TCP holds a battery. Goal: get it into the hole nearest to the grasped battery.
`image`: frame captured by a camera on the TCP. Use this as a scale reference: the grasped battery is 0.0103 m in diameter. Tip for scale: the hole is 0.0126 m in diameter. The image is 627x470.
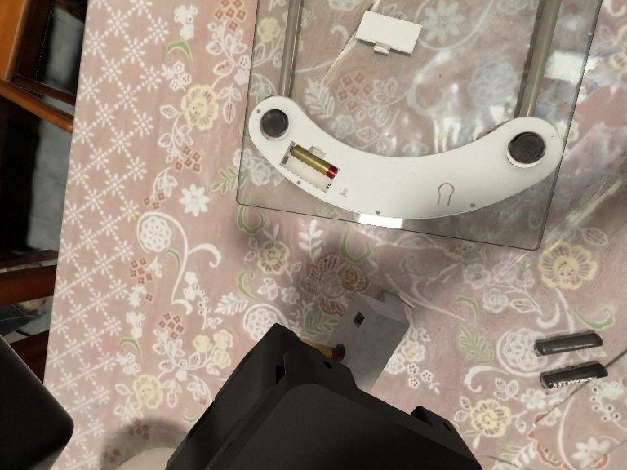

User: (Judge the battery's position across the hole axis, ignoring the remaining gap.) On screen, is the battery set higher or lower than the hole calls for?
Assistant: lower
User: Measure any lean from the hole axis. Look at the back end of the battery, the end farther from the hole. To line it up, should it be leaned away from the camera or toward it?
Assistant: Away
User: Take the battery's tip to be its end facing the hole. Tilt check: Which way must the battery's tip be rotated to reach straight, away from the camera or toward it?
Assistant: The tip must be rotated 8° toward the camera.
